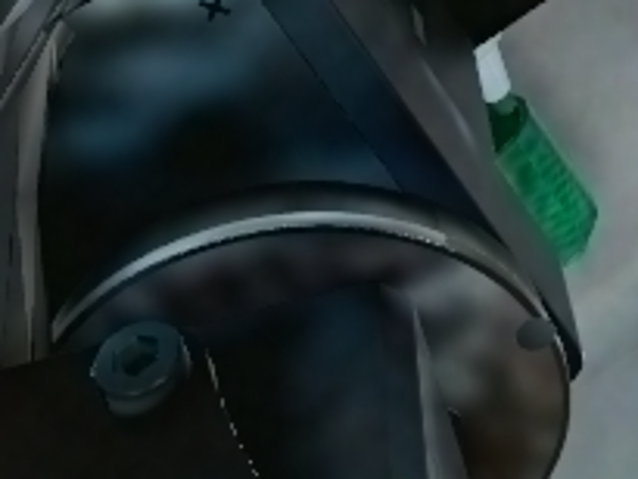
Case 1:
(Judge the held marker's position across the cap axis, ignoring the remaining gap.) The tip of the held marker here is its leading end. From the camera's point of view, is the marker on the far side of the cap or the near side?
The near side
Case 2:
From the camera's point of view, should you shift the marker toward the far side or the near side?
The far side
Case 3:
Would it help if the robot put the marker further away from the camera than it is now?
Yes
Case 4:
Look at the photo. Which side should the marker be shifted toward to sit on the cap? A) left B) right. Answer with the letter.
A
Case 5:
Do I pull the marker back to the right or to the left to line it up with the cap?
left
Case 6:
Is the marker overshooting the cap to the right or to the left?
right
